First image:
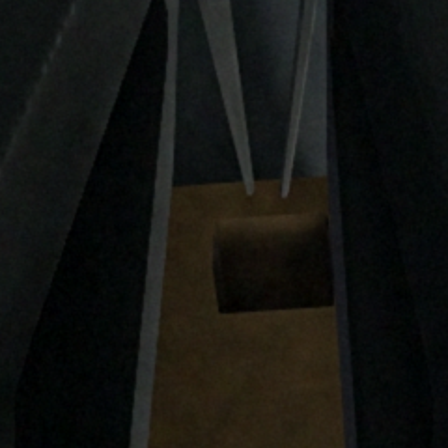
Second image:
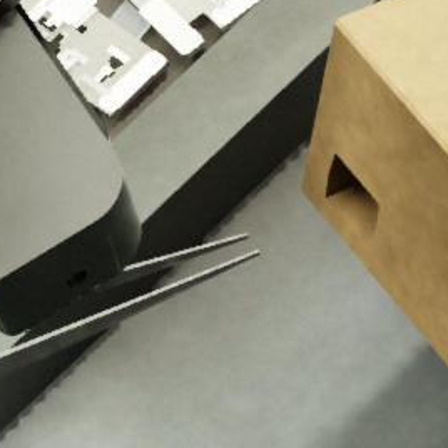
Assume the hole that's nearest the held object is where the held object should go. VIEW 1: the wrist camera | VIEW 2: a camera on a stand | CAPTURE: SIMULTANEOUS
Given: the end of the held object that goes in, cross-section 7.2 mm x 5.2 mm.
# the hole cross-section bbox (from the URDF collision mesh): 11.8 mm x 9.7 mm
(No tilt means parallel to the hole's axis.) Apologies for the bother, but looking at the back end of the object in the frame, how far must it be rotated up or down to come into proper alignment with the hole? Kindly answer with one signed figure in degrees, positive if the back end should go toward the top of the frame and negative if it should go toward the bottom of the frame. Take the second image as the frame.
-2°
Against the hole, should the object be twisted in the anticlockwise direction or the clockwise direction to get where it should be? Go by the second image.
anticlockwise
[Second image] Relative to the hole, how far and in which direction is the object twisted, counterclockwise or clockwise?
It's twisted 9° clockwise.
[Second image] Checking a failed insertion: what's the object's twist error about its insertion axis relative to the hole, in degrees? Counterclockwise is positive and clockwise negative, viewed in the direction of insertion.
-9°
